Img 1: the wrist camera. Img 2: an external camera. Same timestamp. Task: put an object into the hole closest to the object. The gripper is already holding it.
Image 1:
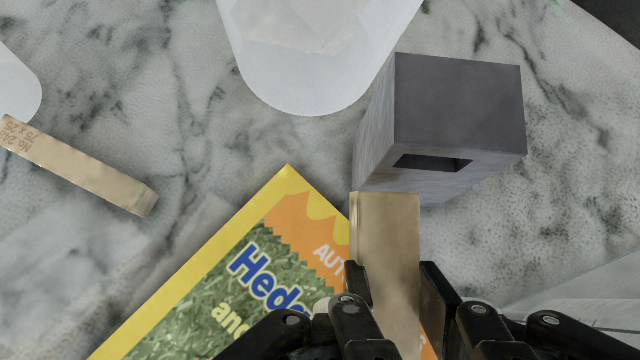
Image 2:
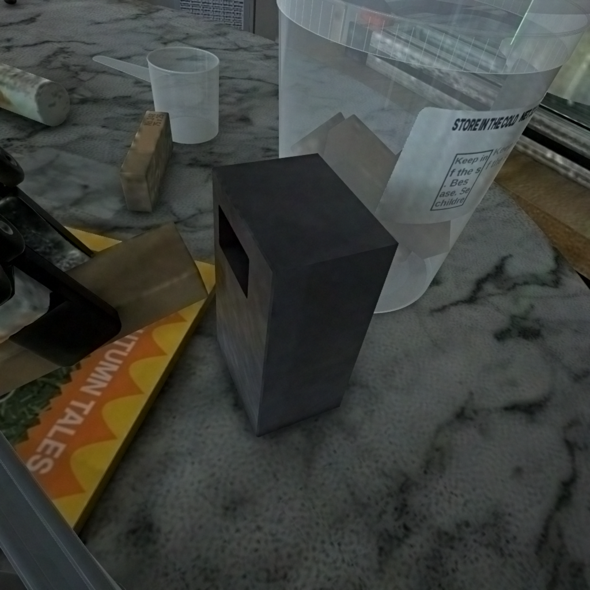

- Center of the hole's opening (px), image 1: [431, 163]
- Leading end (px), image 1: [383, 192]
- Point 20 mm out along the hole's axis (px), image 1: [432, 214]
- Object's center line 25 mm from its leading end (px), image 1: [382, 253]
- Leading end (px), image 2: [191, 258]
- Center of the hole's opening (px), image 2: [232, 250]
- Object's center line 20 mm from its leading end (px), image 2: [134, 282]
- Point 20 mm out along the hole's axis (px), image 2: [166, 264]
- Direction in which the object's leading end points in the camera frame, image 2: [0.88, -0.42, 0.22]
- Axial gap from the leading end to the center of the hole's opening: 9 mm
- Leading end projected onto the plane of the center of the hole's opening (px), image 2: [217, 252]
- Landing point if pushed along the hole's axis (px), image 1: [383, 170]
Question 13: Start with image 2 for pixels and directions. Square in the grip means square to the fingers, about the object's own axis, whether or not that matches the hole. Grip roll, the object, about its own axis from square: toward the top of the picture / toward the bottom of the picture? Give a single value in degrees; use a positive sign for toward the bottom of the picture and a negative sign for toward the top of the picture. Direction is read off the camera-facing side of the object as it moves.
8
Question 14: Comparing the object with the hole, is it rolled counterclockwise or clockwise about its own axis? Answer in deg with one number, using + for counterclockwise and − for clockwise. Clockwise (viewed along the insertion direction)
-4
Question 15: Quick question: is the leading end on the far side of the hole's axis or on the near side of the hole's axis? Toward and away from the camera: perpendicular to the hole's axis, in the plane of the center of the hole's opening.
Far side
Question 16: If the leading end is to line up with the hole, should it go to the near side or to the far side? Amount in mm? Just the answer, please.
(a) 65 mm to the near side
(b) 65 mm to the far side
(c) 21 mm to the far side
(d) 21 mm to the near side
d
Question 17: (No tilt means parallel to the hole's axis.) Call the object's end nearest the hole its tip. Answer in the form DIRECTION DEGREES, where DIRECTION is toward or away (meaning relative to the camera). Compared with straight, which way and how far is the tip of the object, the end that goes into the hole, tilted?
toward 7
